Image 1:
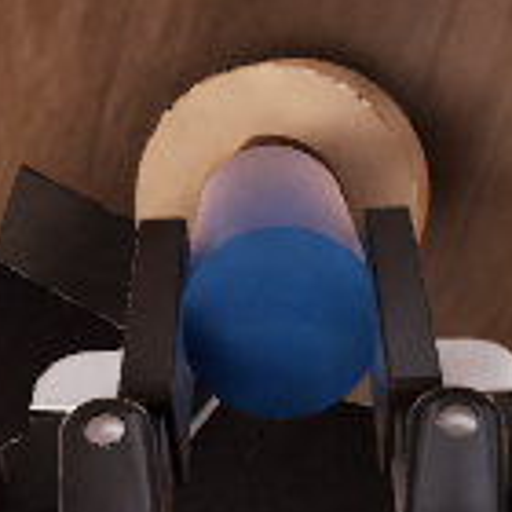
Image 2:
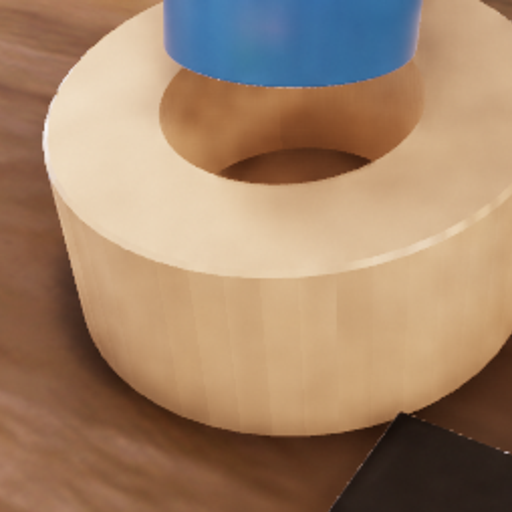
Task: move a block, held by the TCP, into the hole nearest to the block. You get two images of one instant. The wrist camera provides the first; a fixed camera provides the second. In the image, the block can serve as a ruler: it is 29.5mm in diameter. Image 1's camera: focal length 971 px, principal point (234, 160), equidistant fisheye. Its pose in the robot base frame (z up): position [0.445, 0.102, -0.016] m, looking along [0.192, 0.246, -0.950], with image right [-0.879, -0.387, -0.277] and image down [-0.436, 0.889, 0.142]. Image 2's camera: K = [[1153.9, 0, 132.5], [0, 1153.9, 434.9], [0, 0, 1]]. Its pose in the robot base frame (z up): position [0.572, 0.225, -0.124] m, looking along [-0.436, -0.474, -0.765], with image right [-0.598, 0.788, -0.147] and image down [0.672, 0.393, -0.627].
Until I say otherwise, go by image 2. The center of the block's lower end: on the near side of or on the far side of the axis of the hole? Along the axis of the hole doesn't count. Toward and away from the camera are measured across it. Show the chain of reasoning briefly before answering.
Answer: Image 2: leading end at (288, 44), hole at (289, 99)
Image 1: leading end at (271, 217), hole at (270, 211)
Let g be the gap along the axis, d the offset away from image 2's camera, and s the offset to the right in image 2
s ≈ 0.2 mm
In image 2 it looks 6.2 mm out along the axis: 0.82 g + 0.57 d = 6.2
In image 1 it looks 0.7 mm out along the axis: 0.31 g - 0.82 d + 0.48 s = 0.7
Solving: g = 6.4 mm, d = 1.7 mm
Answer: far side
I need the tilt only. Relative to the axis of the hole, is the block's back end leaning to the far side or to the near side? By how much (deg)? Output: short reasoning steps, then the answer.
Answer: If it were straight, the block would be seen about 57° from end-on
It's seen about 72° from end-on
Its back end leans 72 - 57 = 15° to the far side, so its leading end points to the near side
Answer: 15° to the far side
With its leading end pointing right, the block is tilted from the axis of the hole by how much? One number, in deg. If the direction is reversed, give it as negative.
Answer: -6
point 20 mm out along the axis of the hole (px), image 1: (245, 231)
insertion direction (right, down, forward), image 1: [0.28, -0.14, 0.95]
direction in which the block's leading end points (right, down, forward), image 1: [0.01, -0.21, 0.98]
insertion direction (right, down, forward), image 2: [0.15, 0.63, 0.77]
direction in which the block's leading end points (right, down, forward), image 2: [0.02, 0.80, 0.60]
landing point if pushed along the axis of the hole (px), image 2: (290, 90)
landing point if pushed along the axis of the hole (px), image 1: (278, 211)
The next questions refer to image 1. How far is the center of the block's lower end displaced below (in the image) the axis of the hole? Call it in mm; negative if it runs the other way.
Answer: -0.1
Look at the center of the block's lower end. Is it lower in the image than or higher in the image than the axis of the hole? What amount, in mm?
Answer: 0.1 mm higher
